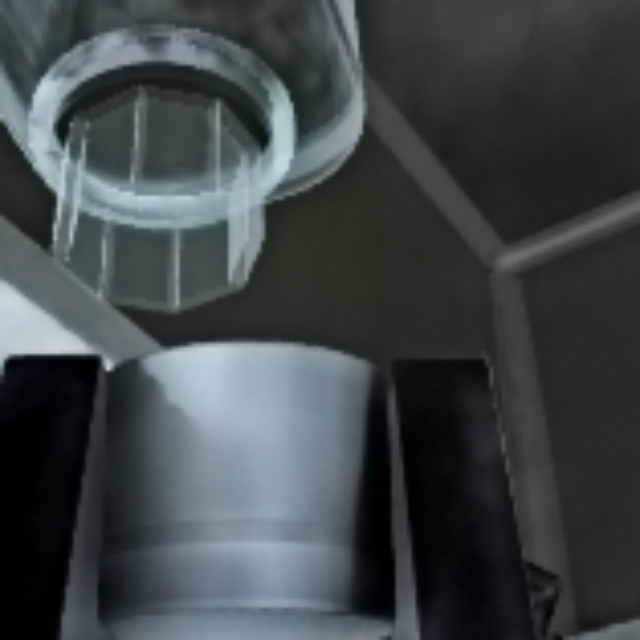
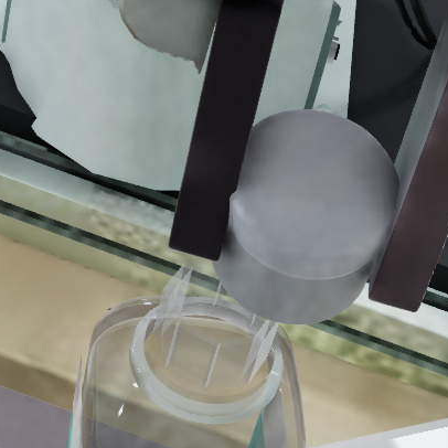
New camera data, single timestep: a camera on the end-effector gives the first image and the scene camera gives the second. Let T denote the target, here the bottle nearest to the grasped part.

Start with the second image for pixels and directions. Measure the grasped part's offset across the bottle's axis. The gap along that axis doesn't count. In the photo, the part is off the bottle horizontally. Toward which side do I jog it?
The left side

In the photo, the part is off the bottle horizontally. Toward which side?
The right side

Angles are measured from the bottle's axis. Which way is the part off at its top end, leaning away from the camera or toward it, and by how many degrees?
Toward the camera, 15°

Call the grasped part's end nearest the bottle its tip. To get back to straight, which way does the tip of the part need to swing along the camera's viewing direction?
Toward the camera
